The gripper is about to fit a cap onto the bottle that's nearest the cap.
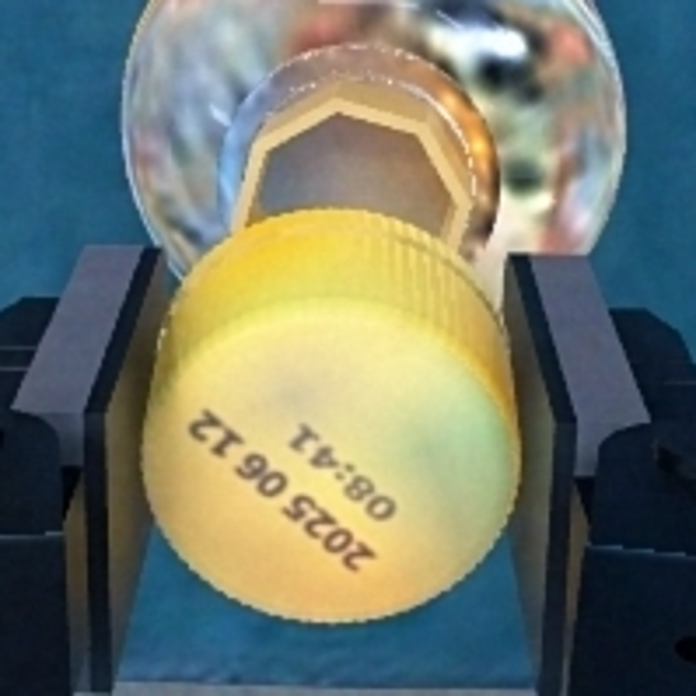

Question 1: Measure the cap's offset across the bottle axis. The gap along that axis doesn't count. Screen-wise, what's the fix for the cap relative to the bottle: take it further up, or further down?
Take it further up on the screen.

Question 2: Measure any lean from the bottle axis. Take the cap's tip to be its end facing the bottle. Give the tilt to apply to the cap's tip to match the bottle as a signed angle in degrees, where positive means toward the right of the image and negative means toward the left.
+3°

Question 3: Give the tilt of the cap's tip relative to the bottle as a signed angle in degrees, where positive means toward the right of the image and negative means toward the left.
-3°

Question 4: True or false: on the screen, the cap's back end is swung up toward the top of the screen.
False
